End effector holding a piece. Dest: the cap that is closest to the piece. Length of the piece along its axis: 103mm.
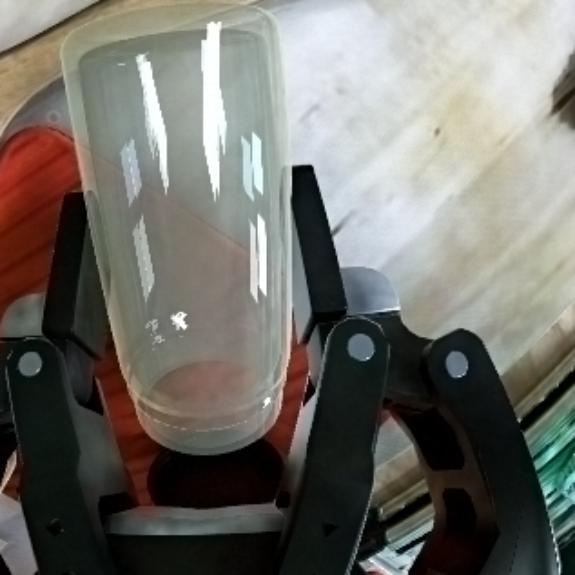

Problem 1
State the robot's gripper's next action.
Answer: Swing the piece's back end 7 degrees away from the viewer, pivoting on its leading end. Move the piece 3.4 mm away from the viewer. Then slide it straight in.
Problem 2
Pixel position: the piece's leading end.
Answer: (208, 399)
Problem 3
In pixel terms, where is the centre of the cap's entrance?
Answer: (215, 472)
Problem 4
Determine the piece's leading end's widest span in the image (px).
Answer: 145 px
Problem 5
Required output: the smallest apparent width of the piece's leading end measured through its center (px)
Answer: 99 px
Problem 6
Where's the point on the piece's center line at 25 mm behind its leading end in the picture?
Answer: (203, 333)
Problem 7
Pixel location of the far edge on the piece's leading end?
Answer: (203, 356)
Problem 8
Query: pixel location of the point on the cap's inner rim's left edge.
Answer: (149, 478)
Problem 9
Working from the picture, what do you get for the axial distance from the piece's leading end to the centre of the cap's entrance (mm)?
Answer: 37.3 mm
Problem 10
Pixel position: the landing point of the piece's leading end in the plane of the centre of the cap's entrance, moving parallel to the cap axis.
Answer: (217, 479)
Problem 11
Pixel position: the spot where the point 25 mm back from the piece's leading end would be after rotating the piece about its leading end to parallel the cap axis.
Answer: (200, 328)
